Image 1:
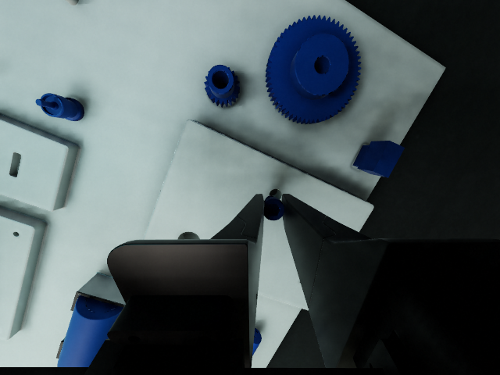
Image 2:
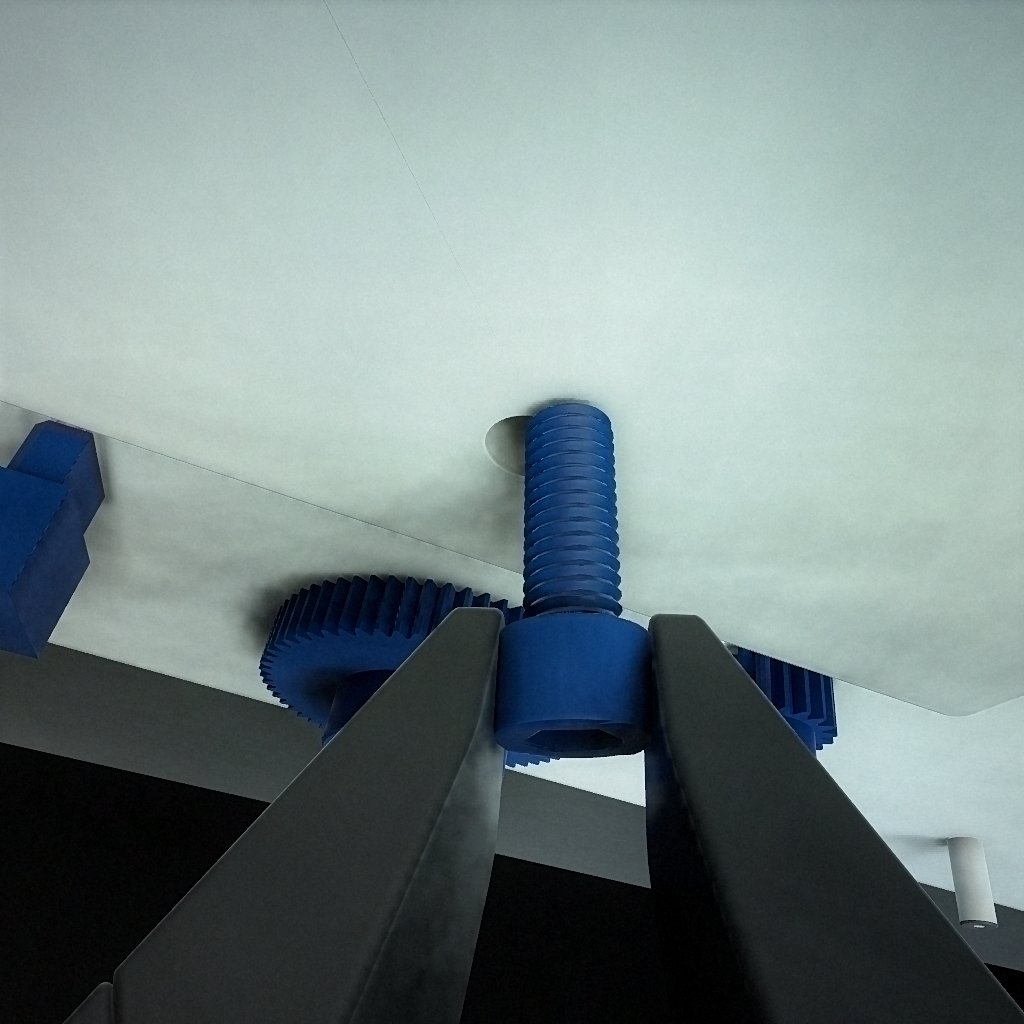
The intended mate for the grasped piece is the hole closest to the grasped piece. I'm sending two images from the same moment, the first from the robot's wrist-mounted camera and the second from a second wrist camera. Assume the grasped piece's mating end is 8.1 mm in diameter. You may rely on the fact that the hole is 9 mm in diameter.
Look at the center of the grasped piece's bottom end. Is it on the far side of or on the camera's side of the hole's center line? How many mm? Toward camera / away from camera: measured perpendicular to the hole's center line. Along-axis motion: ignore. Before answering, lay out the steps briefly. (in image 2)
Image 2: leading end at x=569, y=429, hole at x=531, y=448
Image 1: leading end at x=270, y=201, hole at x=275, y=195
Let g be the gap along the axis, d the offset away from image 2's camera, and s the offset to the right in image 2
s ≈ 3.3 mm
In image 2 it looks -2.4 mm out along the axis: 0.77 g + 0.64 d - 0.02 s = -2.4
In image 1 it looks 1.3 mm out along the axis: 0.33 g - 0.66 d - 0.67 s = 1.3
Solving: g = 1.0 mm, d = -4.8 mm
Answer: 4.8 mm to the camera's side
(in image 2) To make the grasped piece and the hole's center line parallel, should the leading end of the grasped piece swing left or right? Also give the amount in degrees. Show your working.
Leading end at x=569, y=429
20 mm back along its center line: x=572, y=635
If it were straight, that would be at x=541, y=620
The difference has a component of 34.7 px right
At about 12.7 px/mm, that's 34.7 / 12.7 = 2.7 mm
Its back end leans asin(2.7 / 20) = 8° that way, so its leading end points left
Answer: 8° right
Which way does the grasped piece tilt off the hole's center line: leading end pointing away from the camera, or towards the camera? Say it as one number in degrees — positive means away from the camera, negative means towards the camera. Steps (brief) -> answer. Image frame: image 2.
If it were straight, the grasped piece would be seen about 48° from end-on
It's seen about 55° from end-on
Its back end leans 55 - 48 = 7° away from the camera, so its leading end points towards the camera
Answer: -7
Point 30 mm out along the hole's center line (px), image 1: x=286, y=209
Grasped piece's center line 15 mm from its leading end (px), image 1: x=271, y=205
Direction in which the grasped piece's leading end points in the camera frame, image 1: [0.05, -0.10, 0.99]
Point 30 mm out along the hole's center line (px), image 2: x=477, y=747
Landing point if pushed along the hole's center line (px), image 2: x=570, y=421
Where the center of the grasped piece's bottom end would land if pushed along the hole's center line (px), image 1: x=270, y=200
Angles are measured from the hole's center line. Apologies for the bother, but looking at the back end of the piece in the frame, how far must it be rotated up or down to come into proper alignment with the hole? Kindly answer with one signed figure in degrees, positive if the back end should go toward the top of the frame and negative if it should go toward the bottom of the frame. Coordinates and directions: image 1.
-7°
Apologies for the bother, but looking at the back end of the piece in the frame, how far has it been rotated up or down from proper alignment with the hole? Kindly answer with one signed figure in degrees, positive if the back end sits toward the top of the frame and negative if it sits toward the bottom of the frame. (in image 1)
+7°
